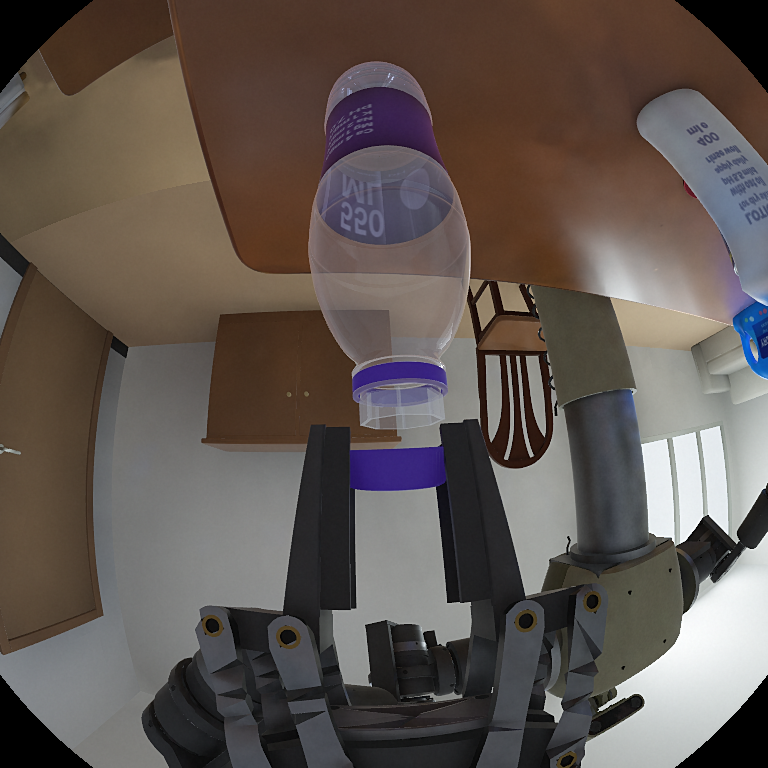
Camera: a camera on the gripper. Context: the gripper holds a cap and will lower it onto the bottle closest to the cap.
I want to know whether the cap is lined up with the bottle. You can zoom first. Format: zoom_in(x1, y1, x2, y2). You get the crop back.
zoom_in(280, 340, 480, 540)
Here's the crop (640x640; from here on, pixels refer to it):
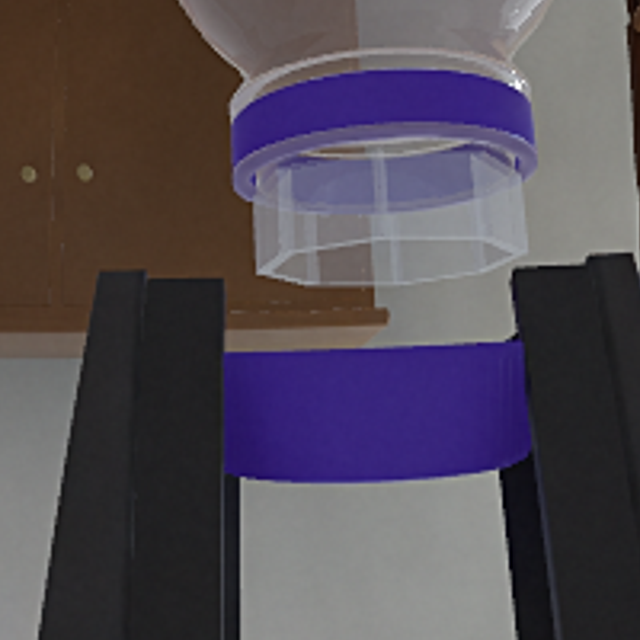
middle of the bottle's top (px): x=391, y=263
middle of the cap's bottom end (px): x=368, y=347
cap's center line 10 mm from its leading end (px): x=372, y=446
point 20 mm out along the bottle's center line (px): x=404, y=463
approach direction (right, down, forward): [-0.05, -0.95, 0.30]
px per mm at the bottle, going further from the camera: 1.8
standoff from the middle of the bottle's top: 8.2 mm
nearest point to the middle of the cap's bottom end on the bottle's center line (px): x=396, y=344
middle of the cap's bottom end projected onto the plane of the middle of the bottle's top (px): x=364, y=268
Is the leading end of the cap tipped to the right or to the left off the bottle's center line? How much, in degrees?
right, 1 degree
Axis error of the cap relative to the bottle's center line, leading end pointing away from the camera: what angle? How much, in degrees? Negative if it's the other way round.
-6
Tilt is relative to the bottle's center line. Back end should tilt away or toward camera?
toward
